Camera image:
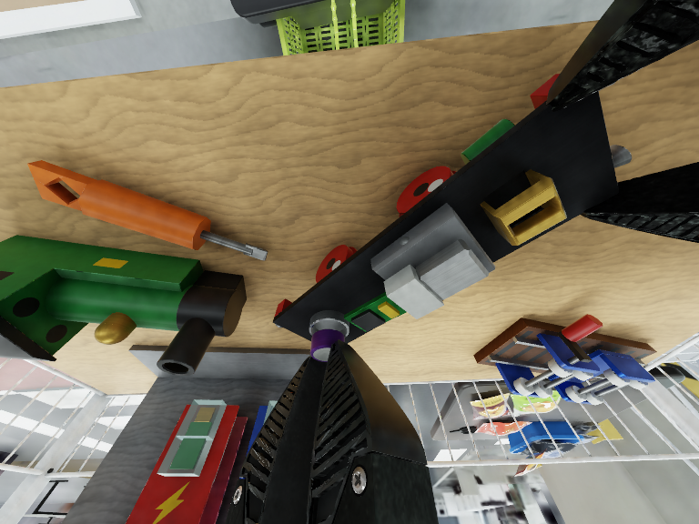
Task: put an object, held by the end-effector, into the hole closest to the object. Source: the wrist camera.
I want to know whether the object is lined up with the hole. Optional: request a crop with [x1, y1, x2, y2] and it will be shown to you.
[270, 290, 370, 390]
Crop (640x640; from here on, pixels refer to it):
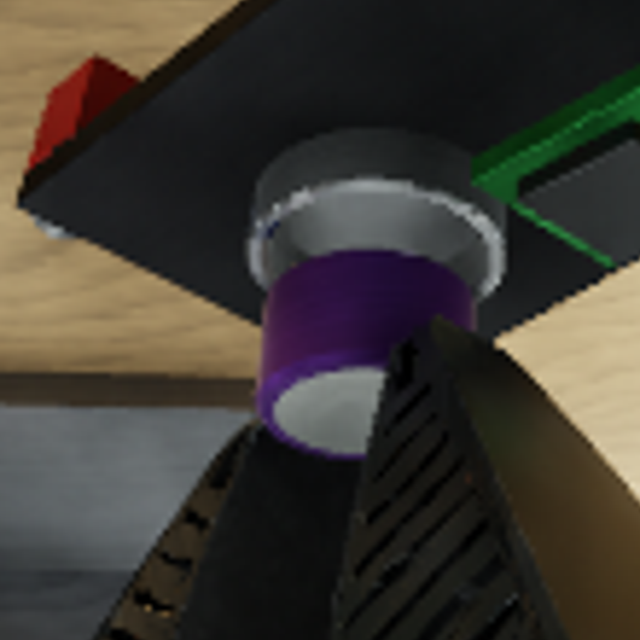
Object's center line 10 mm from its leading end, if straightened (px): (362, 411)
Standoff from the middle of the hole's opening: 3.8 mm
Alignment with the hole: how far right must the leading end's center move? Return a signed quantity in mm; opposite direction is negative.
0.2
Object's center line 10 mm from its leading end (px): (365, 413)
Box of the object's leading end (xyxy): [266, 243, 474, 352]
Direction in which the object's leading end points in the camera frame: [-0.03, -0.65, 0.76]
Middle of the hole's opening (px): (376, 261)
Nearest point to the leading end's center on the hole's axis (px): (373, 299)
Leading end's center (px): (370, 300)
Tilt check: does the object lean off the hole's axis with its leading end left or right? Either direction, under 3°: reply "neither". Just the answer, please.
neither
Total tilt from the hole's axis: 3°
